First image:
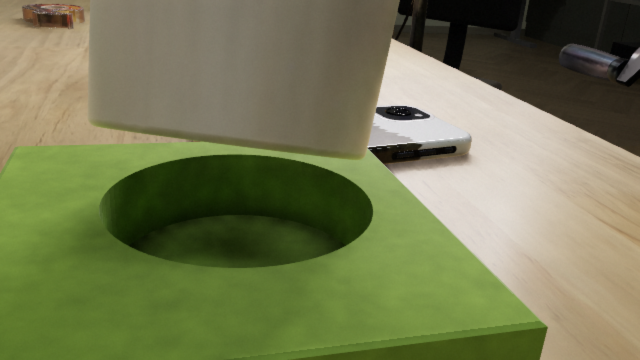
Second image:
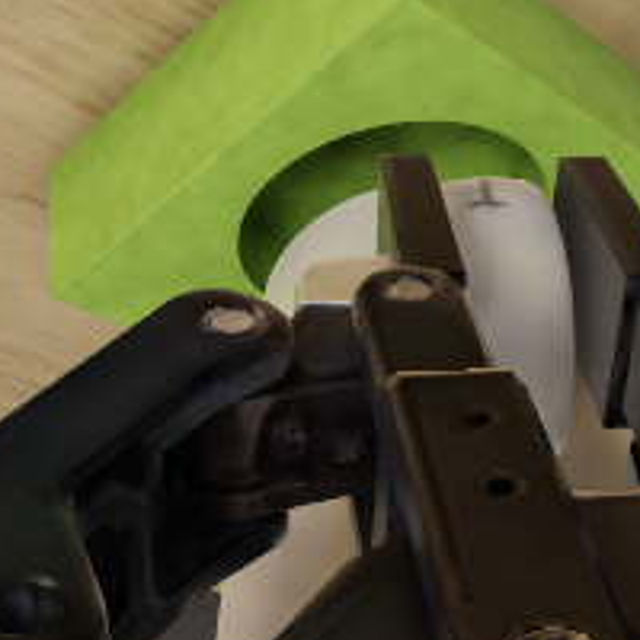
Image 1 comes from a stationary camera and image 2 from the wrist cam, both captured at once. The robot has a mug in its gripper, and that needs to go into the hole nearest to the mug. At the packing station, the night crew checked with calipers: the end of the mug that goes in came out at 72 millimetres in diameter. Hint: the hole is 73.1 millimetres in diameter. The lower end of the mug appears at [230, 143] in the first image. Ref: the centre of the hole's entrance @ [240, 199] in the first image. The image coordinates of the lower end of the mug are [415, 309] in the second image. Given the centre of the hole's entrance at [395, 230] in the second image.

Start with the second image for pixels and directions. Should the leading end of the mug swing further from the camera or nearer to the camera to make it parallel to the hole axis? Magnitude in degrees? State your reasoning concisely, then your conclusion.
If it were straight, the mug would be seen about 57° from end-on
It's seen about 38° from end-on
Its rear end leans 57 - 38 = 19° nearer to the camera, so its leading end points further from the camera
=> nearer, 19 degrees
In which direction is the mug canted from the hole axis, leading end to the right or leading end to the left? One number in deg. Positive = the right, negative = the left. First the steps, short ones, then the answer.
Leading end at [415, 309]
10 mm back along its center line: [419, 336]
If it were straight, that would be at [423, 346]
The difference has a component of 2.2 px to the left
At about 4.58 px/mm, that's 2.2 / 4.58 = 0.5 mm
Its rear end leans asin(0.5 / 10) = 3° that way, so its leading end points to the right
=> 3
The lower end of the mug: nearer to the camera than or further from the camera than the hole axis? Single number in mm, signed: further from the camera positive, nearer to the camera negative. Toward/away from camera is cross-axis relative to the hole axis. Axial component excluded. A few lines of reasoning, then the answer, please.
The second image: leading end at [415, 309], hole at [395, 230]
The first image: leading end at [230, 143], hole at [240, 199]
Let g be the gap along the axis, d the offset away from the second image's camera, and s the offset to the right in the second image
s ≈ 0.3 mm
In the second image it looks 18.3 mm out along the axis: 0.8 g + 0.6 d = 18.3
In the first image it looks 14.2 mm out along the axis: 0.91 g - 0.37 d - 0.19 s = 14.2
Solving: g = 18.2 mm, d = 6.2 mm
=> 6.2
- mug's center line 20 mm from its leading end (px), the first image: [240, 64]
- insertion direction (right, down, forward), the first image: [-0.06, 0.92, 0.38]
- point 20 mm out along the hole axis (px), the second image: [411, 301]
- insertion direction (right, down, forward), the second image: [-0.11, -0.68, 0.73]
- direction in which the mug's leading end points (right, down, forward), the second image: [0.01, -0.42, 0.91]
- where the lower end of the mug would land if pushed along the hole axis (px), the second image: [400, 246]
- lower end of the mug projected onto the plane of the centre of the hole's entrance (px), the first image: [230, 208]
